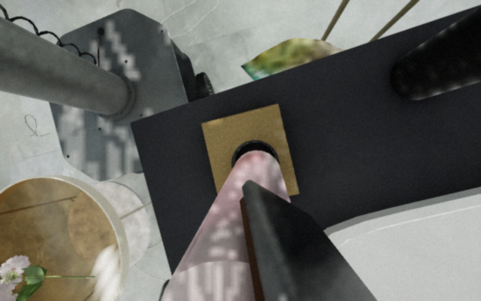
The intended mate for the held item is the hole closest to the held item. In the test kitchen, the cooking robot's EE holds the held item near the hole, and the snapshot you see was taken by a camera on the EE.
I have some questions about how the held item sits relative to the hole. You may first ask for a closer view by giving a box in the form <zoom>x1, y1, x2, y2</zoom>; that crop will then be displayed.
<zoom>130, 51, 380, 301</zoom>
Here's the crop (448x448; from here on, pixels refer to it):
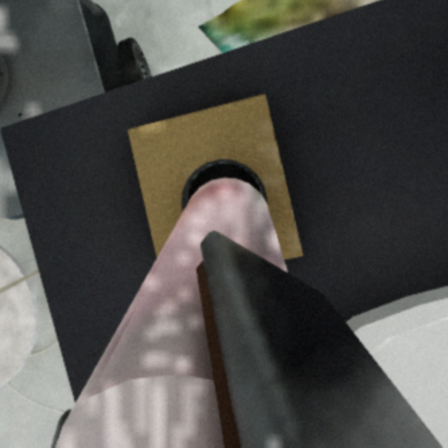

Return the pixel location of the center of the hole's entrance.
(223, 202)

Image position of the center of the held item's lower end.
(227, 218)

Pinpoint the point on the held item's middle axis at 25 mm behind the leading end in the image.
(224, 238)

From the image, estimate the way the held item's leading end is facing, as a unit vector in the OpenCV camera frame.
[0.13, -0.20, 0.97]

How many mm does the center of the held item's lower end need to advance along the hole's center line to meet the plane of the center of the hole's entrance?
Hard to tell when looking along the axis: probably 0 to 15 mm. A look from the side would settle it.

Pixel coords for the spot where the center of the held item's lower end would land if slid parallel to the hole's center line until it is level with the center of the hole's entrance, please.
(227, 215)

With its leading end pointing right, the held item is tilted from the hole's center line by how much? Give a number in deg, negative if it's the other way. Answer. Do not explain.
1

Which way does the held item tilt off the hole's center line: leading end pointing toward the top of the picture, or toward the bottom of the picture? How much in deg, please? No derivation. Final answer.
11° up

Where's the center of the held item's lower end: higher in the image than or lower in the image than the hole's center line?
lower
